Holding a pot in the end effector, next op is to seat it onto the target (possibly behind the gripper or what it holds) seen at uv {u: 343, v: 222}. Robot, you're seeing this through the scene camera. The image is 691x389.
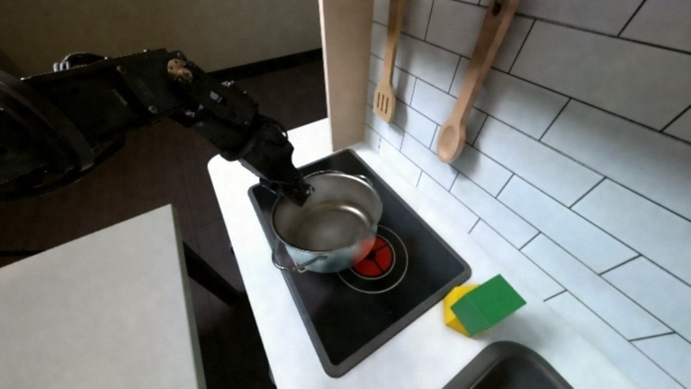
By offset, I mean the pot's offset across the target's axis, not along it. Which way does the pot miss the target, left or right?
left

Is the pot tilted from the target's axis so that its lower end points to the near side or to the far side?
Near side

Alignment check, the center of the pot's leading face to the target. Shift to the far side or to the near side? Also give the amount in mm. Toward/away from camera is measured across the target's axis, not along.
25.1 mm to the far side

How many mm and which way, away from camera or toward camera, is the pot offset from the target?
25.1 mm toward the camera.
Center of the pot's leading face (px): (331, 235)
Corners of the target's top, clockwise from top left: (250, 188), (348, 149), (467, 269), (333, 369)
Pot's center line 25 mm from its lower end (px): (329, 222)
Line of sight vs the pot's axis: 39.0°
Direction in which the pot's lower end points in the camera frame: [0.08, 0.74, 0.66]
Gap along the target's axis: 11.4 mm
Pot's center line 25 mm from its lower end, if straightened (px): (330, 224)
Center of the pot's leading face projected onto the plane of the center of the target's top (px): (332, 240)
